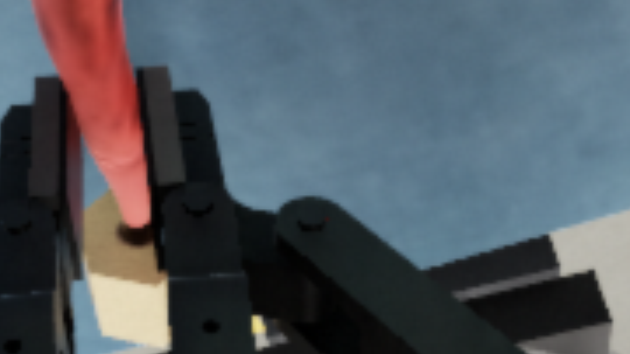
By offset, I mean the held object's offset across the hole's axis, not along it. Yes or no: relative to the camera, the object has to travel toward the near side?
No
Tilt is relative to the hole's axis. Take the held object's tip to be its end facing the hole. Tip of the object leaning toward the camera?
No
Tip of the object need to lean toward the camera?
Yes
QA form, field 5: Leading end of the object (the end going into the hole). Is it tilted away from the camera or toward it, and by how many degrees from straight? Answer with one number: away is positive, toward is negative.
16°
